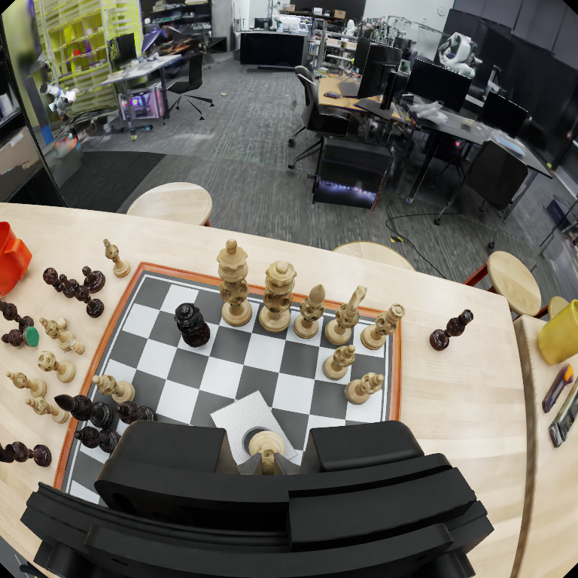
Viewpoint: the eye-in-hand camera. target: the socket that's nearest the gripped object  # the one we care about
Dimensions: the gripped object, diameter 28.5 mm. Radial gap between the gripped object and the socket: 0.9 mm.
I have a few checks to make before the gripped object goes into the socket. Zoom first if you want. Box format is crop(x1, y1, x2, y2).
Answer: crop(210, 390, 310, 490)
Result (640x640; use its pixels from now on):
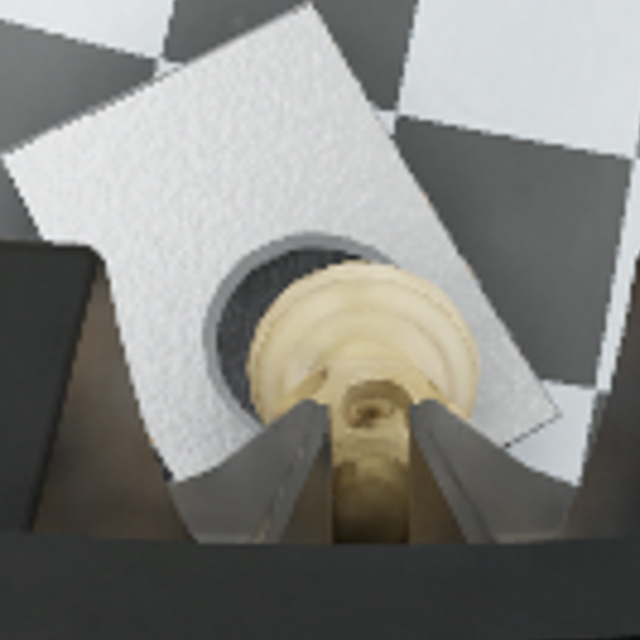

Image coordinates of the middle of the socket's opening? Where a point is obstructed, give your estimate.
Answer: (316, 342)

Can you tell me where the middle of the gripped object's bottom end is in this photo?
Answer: (363, 370)

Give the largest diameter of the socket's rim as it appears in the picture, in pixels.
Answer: 230 px

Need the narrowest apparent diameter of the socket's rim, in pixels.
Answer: 219 px

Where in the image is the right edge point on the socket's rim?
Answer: (433, 345)

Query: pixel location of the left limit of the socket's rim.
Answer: (199, 336)

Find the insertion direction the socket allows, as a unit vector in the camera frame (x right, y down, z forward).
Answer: [-0.09, 0.55, 0.83]

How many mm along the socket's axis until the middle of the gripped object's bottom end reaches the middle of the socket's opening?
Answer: Hard to tell when looking along the axis: roughly 0 to 24 mm. A side view would settle it.

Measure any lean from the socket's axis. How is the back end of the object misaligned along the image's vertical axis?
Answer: Tilted down

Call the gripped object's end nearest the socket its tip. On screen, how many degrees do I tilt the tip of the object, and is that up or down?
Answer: 12°, down

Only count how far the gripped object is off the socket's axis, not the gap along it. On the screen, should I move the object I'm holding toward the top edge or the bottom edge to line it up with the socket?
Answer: top

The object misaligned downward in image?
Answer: Yes
